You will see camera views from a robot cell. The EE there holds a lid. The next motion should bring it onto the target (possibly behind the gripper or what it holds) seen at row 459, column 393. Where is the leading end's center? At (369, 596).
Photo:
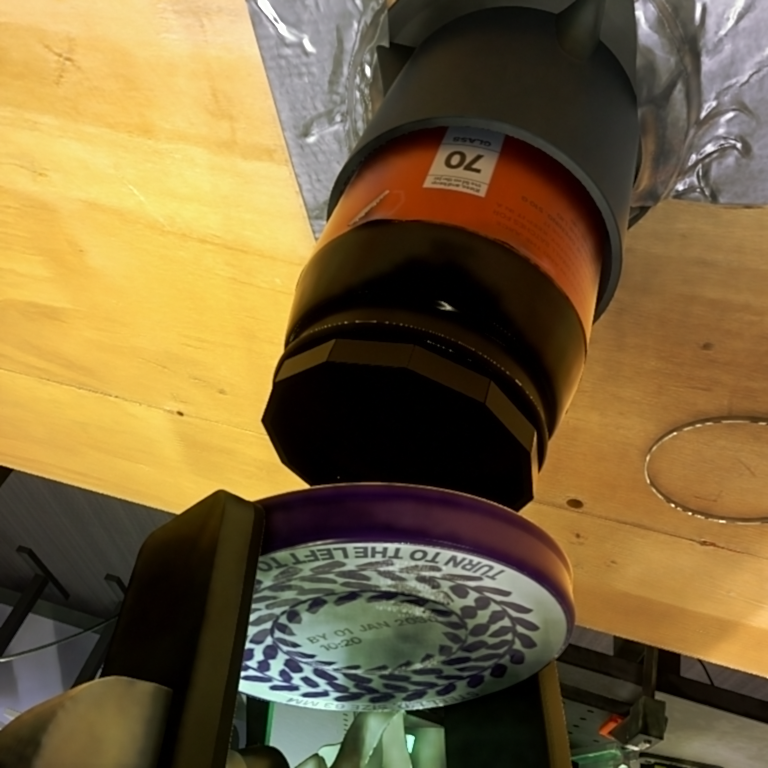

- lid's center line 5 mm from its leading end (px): (369, 624)
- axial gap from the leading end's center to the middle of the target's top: 34 mm
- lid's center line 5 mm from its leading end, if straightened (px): (360, 624)
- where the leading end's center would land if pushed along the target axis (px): (420, 438)
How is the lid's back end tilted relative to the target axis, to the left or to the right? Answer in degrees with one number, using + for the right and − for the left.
17
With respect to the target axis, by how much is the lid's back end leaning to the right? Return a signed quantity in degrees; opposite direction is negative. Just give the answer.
17
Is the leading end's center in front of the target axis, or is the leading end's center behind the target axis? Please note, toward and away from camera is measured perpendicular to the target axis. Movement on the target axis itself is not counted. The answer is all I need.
in front
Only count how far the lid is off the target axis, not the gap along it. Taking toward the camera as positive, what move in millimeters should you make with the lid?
-10 mm
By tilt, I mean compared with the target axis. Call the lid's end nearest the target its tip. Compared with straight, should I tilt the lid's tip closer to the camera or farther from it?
Closer to the camera.
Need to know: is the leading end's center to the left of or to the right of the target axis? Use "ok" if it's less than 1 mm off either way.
right
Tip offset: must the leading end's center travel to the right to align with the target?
no
